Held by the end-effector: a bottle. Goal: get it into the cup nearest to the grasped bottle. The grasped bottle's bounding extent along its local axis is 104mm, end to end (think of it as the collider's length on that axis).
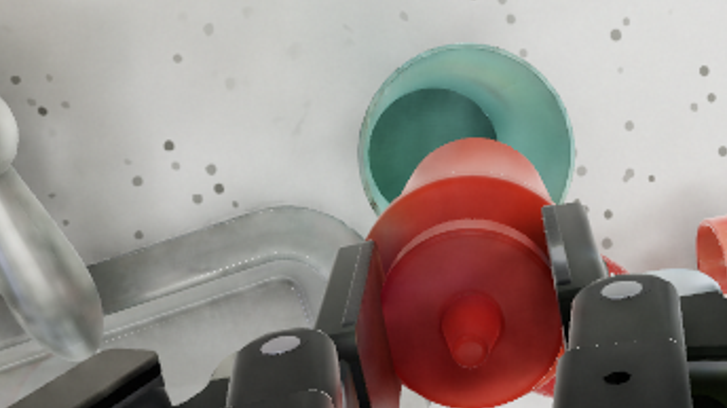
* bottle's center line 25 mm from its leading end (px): (474, 231)
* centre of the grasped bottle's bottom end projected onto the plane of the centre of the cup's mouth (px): (472, 207)
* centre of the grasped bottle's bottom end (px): (475, 208)
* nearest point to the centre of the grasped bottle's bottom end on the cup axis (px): (470, 154)

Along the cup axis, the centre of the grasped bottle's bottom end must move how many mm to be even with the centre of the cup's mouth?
Can't tell exactly from nearly end-on: roughly 0 to 12 mm. A look from the side would settle it.

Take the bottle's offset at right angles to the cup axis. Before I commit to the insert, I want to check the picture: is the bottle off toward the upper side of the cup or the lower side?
It's off toward the lower side in the picture.

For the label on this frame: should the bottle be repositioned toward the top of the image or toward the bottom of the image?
Top
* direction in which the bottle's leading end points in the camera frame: [0.03, -0.25, 0.97]
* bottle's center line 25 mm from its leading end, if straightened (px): (494, 214)
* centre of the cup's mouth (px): (468, 154)

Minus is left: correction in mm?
-1.1 mm

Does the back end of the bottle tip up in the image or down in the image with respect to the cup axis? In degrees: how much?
down, 8 degrees

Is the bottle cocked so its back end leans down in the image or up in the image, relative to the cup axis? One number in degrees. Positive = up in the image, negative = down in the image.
-8
